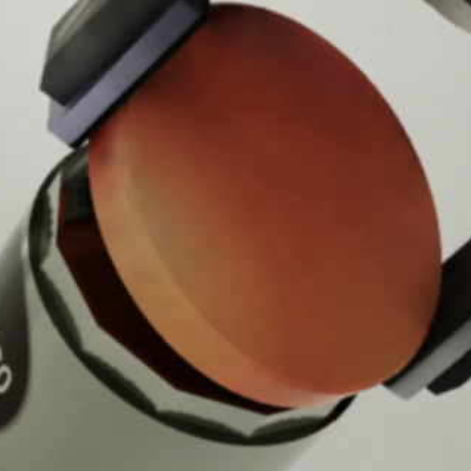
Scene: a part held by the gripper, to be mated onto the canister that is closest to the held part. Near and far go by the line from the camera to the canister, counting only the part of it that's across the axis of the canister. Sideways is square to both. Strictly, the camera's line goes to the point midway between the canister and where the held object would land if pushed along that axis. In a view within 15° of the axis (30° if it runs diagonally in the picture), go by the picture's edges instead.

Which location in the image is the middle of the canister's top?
[223, 256]
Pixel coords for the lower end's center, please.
[254, 212]
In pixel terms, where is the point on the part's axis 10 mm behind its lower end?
[289, 192]
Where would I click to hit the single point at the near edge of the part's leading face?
[158, 333]
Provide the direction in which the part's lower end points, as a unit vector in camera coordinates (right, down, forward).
[-0.59, 0.35, 0.73]
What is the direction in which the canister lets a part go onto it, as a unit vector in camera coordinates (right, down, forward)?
[-0.39, 0.57, 0.72]
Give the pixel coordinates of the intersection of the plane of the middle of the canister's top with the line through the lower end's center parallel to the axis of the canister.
[222, 254]
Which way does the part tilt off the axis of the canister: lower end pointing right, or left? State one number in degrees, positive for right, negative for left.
-16
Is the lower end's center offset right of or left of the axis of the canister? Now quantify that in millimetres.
left, 0.5 mm
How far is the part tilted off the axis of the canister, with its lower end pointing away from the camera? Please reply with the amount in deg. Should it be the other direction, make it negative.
+2
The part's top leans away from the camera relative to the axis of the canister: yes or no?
no
